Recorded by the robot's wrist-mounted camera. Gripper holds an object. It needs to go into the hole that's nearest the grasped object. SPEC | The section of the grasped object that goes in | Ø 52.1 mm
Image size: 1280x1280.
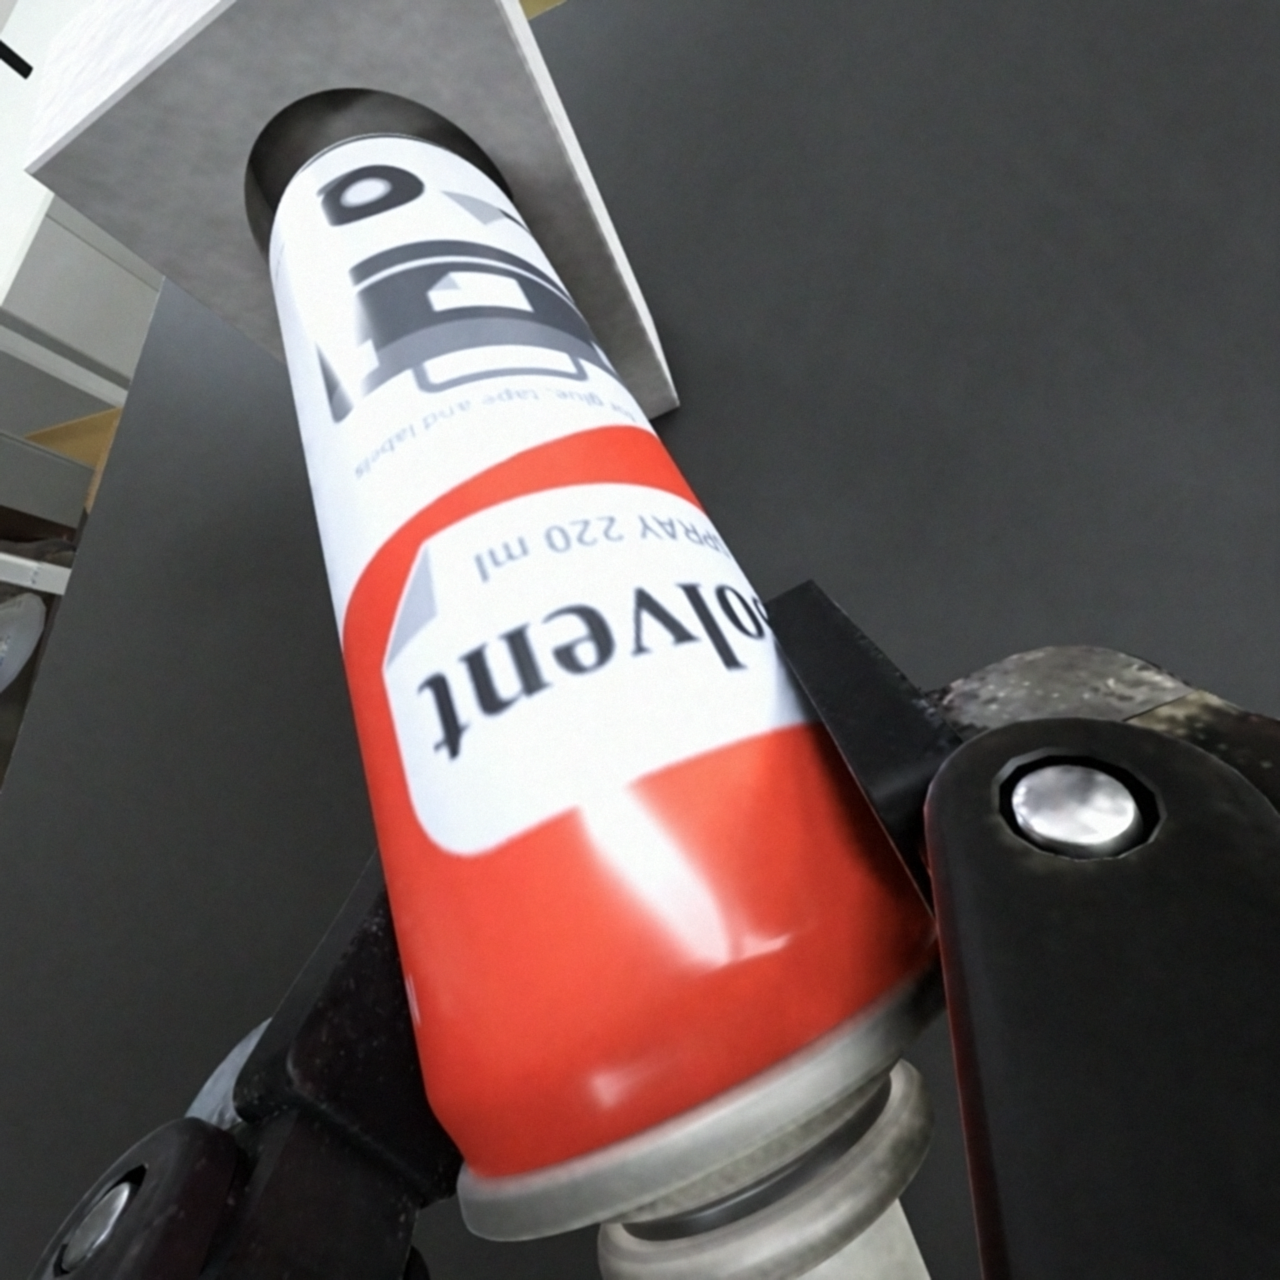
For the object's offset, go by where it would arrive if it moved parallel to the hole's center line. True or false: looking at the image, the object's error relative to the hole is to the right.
True
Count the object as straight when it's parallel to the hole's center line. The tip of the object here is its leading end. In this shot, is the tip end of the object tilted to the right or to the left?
It's tilted to the left.
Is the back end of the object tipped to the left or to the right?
right
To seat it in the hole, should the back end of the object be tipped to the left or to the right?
left
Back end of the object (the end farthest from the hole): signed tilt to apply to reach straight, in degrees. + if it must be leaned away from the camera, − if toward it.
11°
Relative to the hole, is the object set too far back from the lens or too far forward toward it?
Too far back from the lens, 1.5 mm.
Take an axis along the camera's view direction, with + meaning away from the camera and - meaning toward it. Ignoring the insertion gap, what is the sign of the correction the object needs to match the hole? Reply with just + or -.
-
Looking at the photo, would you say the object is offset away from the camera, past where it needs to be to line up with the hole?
Yes
